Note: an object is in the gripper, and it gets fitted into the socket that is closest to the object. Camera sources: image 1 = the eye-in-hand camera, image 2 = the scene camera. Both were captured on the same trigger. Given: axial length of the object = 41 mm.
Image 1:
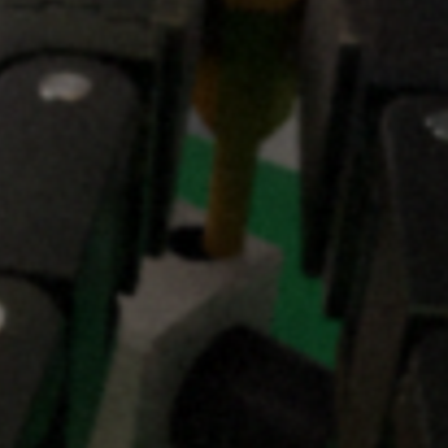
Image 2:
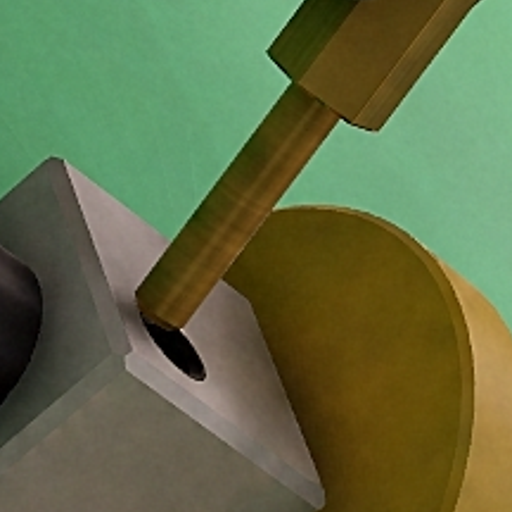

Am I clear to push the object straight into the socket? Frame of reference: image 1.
Not yet. Tilt the object's tail end 14° away from the camera, pivoting on its leading end. Shift the object 3.3 mm left and 1.6 mm away from the camera. Then slide it straight in.
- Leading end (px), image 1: [223, 248]
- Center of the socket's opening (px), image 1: [196, 243]
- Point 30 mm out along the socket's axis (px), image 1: [227, 22]
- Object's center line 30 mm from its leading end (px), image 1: [248, 61]
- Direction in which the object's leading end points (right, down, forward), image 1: [-0.05, 0.75, 0.66]
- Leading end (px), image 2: [153, 317]
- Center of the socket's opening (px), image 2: [173, 343]
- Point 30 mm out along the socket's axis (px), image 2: [444, 112]
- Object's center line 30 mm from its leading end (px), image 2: [372, 24]
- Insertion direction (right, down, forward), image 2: [-0.73, 0.61, 0.31]
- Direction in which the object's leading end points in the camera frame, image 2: [-0.59, 0.78, 0.21]
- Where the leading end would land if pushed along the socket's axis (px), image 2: [145, 324]
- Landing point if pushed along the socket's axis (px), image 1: [222, 254]
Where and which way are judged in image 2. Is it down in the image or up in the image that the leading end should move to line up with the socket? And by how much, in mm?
Down, 2.7 mm
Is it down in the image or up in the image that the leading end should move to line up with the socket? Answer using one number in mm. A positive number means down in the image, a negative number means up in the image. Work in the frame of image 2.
2.7
